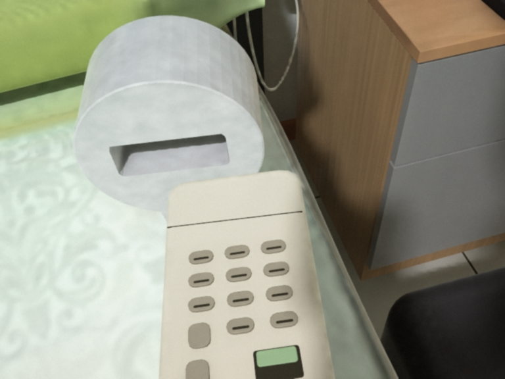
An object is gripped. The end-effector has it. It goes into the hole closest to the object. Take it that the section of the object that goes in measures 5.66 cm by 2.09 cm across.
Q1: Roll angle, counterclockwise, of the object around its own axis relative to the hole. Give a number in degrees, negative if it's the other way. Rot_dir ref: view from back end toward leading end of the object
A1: 1

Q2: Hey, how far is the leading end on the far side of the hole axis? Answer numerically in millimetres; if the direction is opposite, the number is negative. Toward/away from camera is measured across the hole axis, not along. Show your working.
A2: Leading end at [235, 189], hole at [170, 155]
Gap along the axis ≈ 37.5 mm
Pushed straight in, it lands at [231, 130]
Its miss has a component of 25.3 px toward the camera
Scale that way ≈ 1.43 px/mm
Offset = 25.3 / 1.43 = 17.7 mm
Answer: -17.7

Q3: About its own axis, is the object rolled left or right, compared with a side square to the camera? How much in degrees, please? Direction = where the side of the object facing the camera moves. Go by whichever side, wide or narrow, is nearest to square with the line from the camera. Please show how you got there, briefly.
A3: Across its leading end, its midline runs from [180, 196] to [290, 182]
Square to the camera, that would run from [179, 193] to [290, 185]
So it's rolled about 5° left
Answer: Left, 5°

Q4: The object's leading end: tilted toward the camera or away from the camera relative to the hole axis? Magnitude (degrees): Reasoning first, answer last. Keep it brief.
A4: If it were straight, the object would be seen about 50° from end-on
It's seen about 45° from end-on
Its back end leans 50 - 45 = 5° toward the camera, so its leading end points away from the camera
Answer: Away, 5°

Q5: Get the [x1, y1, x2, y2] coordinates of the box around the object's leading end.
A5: [175, 165, 291, 211]

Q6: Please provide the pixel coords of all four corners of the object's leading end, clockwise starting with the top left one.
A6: [175, 181], [288, 165], [291, 197], [185, 211]

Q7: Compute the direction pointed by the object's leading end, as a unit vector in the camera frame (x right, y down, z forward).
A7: [-0.07, -0.71, 0.70]

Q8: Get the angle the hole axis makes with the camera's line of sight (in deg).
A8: 46°
